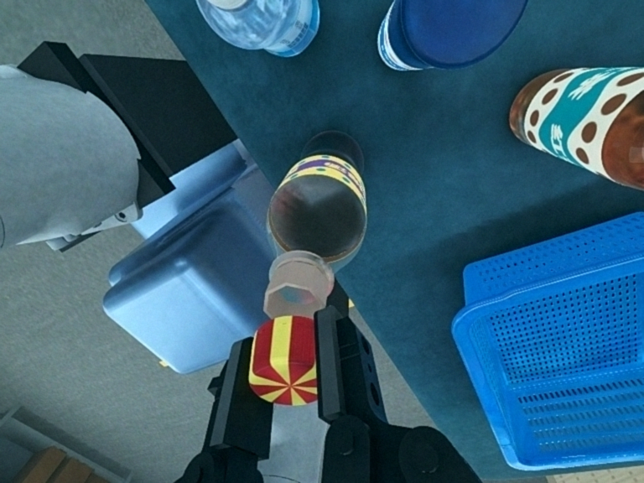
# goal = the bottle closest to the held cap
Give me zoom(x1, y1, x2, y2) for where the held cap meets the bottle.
zoom(200, 210, 390, 400)
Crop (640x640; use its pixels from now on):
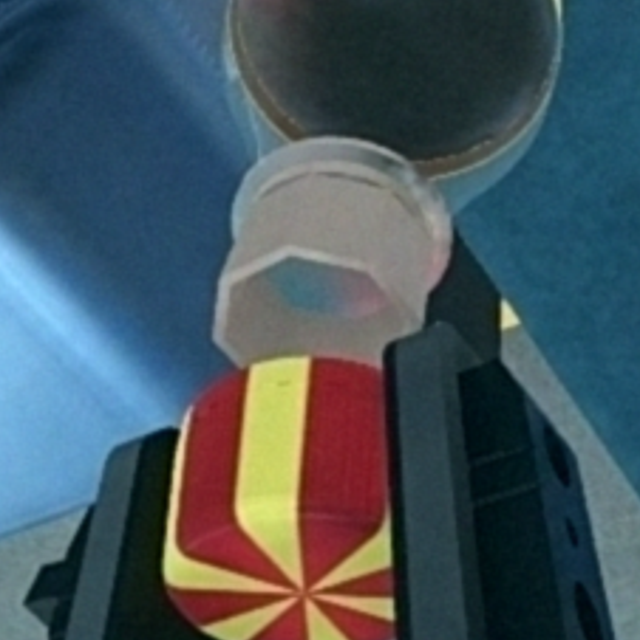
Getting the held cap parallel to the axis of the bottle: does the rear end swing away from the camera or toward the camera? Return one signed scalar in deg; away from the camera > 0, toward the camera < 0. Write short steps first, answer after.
If it were straight, the held cap would be seen about 51° from end-on
It's seen about 54° from end-on
Its rear end leans 54 - 51 = 3° away from the camera, so its leading end points toward the camera
Answer: -3
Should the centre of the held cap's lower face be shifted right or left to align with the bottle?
left
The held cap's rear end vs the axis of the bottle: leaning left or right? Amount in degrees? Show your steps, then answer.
Leading end at (317, 445)
10 mm back along its center line: (310, 523)
If it were straight, that would be at (300, 518)
The difference has a component of 11.0 px right
At about 9.13 px/mm, that's 11.0 / 9.13 = 1.2 mm
Its rear end leans asin(1.2 / 10) = 7° that way, so its leading end points left
Answer: right, 7°
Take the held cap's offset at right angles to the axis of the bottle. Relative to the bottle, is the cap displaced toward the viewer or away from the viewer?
Away from the viewer
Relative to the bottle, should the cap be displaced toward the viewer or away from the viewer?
Toward the viewer
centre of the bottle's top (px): (315, 331)
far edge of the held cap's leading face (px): (296, 522)
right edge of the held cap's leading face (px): (447, 462)
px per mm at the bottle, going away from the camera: 6.1
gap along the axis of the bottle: 7.9 mm
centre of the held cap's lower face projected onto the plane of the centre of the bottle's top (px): (328, 395)
